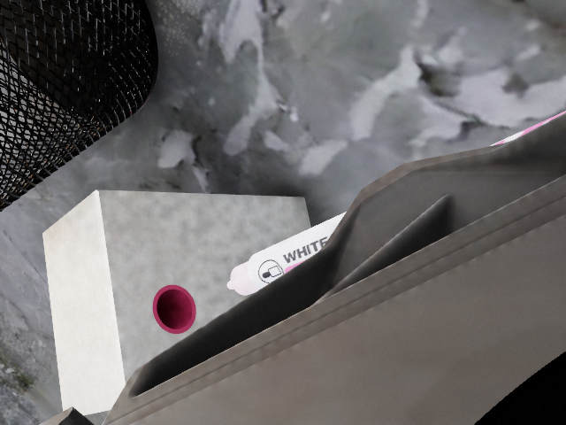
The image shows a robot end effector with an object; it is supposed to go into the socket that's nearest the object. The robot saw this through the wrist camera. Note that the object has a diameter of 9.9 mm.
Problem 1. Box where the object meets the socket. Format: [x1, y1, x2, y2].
[140, 200, 340, 400]
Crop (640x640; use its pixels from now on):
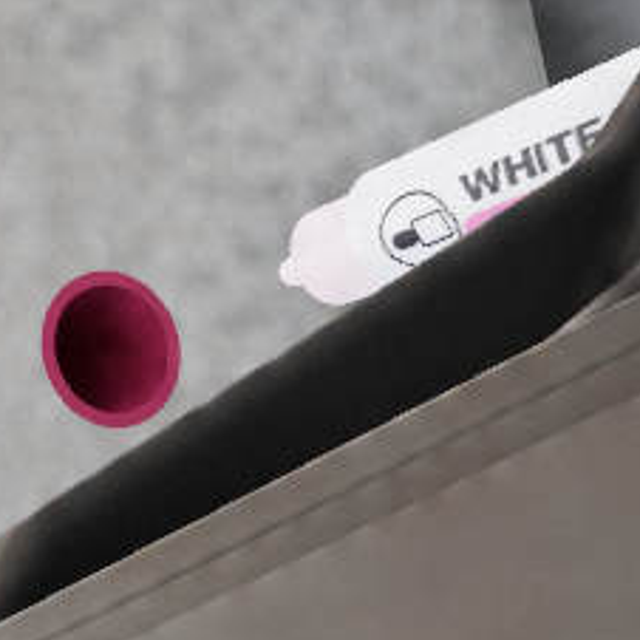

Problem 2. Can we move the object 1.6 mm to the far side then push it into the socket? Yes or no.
No. That move goes the wrong way. Shift the object 1.6 mm to the near side. Then guide it straight in.
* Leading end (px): (285, 275)
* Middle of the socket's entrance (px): (112, 348)
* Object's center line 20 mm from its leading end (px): (441, 210)
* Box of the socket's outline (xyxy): [54, 284, 168, 413]
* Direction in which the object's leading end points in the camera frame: [-0.64, 0.33, 0.70]
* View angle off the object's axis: 38.7°
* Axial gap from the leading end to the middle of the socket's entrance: 25.2 mm
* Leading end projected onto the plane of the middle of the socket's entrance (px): (126, 340)
